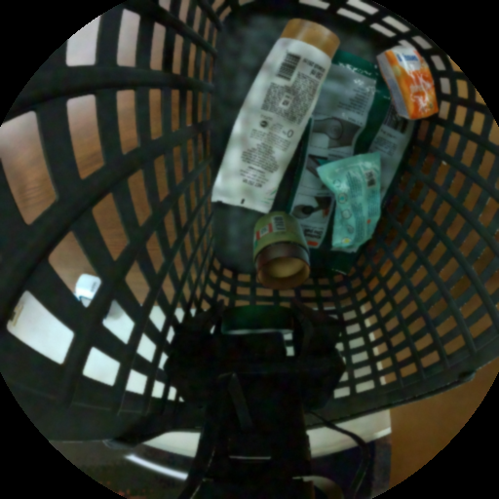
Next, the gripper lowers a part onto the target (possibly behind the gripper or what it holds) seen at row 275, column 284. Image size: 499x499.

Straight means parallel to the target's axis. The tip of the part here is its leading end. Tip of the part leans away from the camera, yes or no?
No
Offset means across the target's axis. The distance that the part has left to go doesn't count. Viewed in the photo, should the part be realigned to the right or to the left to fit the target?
Right
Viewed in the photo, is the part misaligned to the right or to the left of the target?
Left
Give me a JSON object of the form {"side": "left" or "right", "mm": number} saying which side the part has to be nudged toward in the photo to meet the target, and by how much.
{"side": "right", "mm": 29.9}
